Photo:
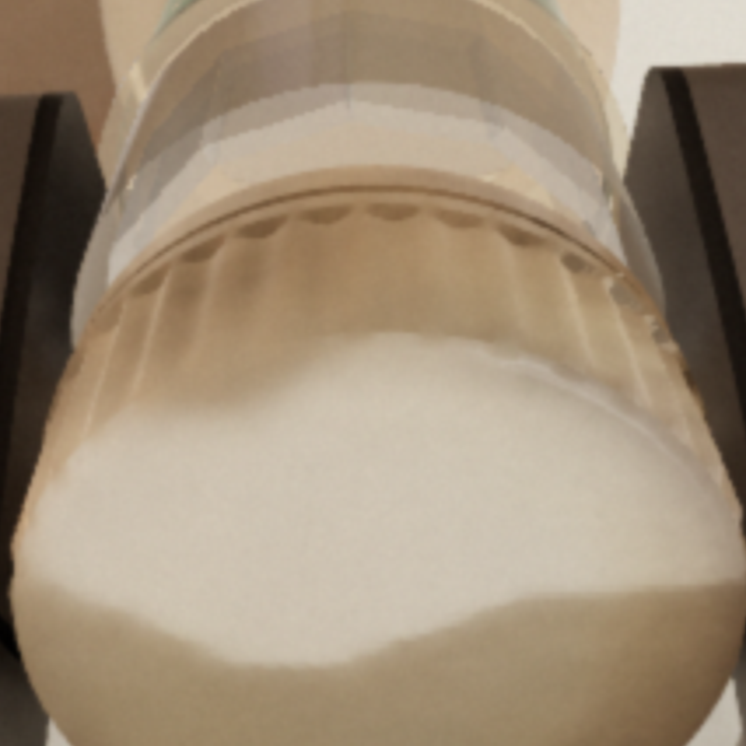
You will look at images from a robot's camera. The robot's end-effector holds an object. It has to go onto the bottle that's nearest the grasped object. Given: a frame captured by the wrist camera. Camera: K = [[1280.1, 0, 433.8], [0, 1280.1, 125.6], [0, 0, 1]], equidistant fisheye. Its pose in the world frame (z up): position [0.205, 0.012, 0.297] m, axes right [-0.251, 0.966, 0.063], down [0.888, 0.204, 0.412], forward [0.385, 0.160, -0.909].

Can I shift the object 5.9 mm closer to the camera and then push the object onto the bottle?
No. Tilt the object's rear end 5 degrees farther from the camera, pivoting on its leading end. Then make that move, and guide it straight on.

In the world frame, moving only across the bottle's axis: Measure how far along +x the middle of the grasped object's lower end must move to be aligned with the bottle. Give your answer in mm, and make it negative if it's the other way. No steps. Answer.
-5.6

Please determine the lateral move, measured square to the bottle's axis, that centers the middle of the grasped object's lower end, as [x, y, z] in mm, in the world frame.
[-5.6, -1.7, 0.0]

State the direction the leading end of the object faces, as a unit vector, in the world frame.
[0.09, 0.03, -1.00]

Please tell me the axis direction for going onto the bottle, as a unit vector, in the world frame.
[0.00, 0.00, -1.00]
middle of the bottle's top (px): [371, 354]
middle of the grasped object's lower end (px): [377, 458]
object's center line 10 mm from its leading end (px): [380, 553]
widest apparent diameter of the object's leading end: 626 px
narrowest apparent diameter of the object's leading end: 518 px
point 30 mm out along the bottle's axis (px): [386, 718]
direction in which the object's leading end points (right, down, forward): [-0.06, -0.33, 0.94]
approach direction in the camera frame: [-0.06, -0.41, 0.91]
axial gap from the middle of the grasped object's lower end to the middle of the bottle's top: 3.5 mm
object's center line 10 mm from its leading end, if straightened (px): [382, 565]
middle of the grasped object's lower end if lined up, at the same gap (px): [372, 386]
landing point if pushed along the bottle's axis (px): [376, 425]
